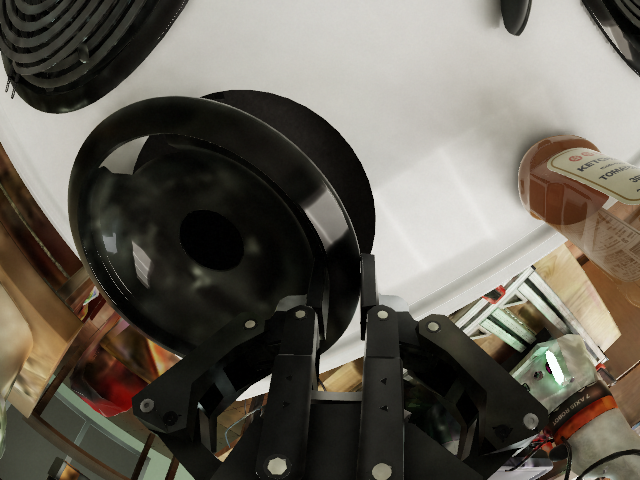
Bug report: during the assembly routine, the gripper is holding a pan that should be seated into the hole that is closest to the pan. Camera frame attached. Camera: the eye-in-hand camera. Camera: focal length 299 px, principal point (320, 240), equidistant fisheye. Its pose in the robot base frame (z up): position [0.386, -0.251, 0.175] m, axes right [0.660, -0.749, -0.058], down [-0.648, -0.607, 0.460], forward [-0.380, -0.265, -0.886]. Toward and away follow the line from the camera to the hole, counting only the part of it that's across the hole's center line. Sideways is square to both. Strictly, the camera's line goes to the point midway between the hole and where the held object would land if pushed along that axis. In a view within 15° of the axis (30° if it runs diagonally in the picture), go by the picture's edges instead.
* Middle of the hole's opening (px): (240, 226)
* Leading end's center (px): (211, 240)
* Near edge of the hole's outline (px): (328, 121)
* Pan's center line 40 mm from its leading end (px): (184, 278)
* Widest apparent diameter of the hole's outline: 252 px
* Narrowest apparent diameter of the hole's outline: 225 px
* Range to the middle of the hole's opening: 20.3 cm
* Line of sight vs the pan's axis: 42°
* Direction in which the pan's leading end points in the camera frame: [0.10, -0.53, 0.84]
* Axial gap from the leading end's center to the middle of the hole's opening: 0.0114 m
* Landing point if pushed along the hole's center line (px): (217, 233)
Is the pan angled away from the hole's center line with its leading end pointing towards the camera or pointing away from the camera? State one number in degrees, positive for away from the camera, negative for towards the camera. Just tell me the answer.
-5
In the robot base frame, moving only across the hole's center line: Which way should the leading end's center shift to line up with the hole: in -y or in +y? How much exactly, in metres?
-y, 0.0101 m
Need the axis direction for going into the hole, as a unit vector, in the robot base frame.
[0.00, 0.00, -1.00]
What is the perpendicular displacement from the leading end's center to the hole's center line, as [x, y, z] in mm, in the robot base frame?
[15.9, -10.1, 0.0]
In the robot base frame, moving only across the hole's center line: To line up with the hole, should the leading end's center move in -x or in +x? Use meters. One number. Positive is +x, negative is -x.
0.0159
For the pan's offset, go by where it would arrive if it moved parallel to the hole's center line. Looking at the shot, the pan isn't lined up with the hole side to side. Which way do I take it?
Right
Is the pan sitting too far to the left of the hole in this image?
Yes
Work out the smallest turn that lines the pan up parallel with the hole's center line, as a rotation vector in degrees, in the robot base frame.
[-1, 5, 0]
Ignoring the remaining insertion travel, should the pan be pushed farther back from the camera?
No.
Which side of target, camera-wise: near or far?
Far.
